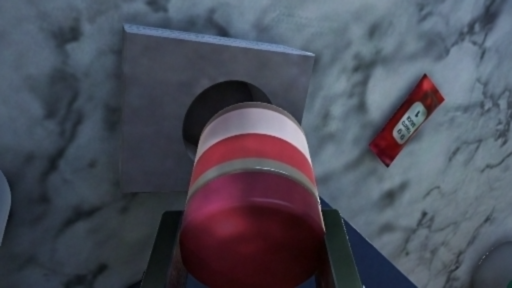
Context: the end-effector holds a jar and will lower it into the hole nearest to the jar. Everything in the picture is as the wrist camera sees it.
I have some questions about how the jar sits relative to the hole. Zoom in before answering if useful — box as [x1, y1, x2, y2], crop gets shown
[150, 10, 420, 280]
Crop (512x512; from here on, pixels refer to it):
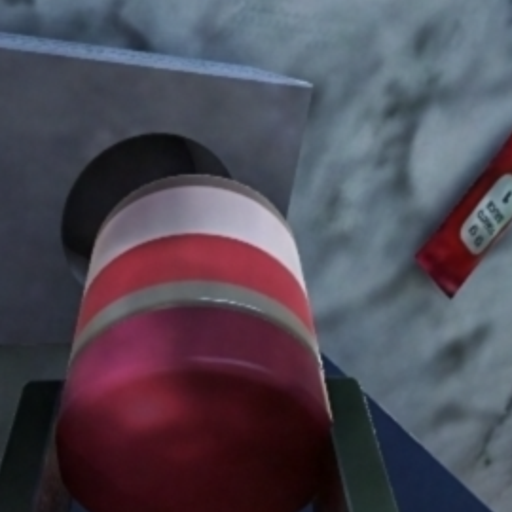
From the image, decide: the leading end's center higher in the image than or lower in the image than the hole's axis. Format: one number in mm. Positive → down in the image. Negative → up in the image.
-0.2
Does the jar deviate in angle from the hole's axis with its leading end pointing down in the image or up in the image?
up
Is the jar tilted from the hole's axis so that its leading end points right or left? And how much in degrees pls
right, 19°
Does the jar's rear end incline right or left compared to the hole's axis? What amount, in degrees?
left, 19°
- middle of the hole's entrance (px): (154, 225)
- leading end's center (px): (194, 258)
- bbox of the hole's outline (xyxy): [61, 133, 239, 310]
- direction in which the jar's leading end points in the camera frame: [-0.01, -0.58, 0.82]
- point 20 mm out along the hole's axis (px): (180, 255)
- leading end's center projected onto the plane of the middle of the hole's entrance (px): (162, 224)
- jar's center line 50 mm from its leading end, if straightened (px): (306, 377)
